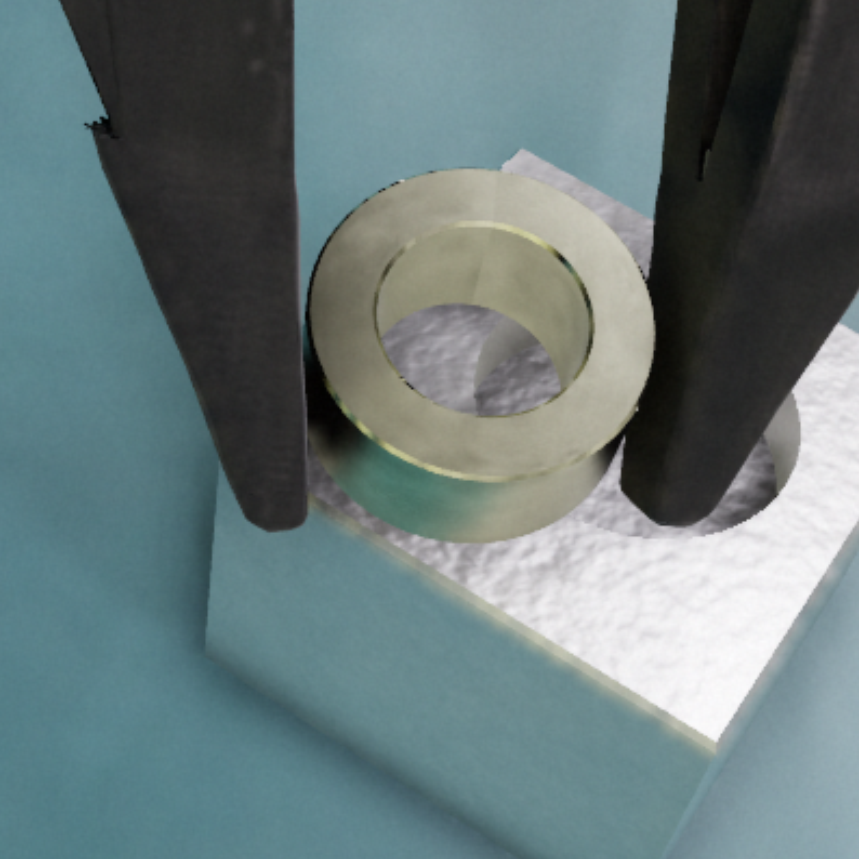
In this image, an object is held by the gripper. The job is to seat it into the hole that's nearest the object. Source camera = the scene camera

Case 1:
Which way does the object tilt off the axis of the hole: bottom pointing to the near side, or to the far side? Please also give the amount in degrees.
13.6° to the far side

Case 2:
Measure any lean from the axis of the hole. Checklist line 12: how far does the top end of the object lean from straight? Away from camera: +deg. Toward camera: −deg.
-13.6°

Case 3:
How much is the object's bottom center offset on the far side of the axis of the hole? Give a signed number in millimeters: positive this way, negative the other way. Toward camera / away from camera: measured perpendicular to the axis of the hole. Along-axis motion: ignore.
-9.3

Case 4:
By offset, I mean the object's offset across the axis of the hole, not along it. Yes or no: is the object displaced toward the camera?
Yes

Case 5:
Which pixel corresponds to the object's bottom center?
(462, 392)

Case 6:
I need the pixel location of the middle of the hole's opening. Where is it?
(639, 403)

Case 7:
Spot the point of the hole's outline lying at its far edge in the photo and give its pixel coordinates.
(668, 289)

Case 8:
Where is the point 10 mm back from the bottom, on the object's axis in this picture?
(480, 330)

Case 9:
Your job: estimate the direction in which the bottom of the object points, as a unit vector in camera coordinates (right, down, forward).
[-0.14, 0.39, 0.91]

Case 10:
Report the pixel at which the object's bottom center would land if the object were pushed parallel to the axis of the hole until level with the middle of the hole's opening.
(451, 439)
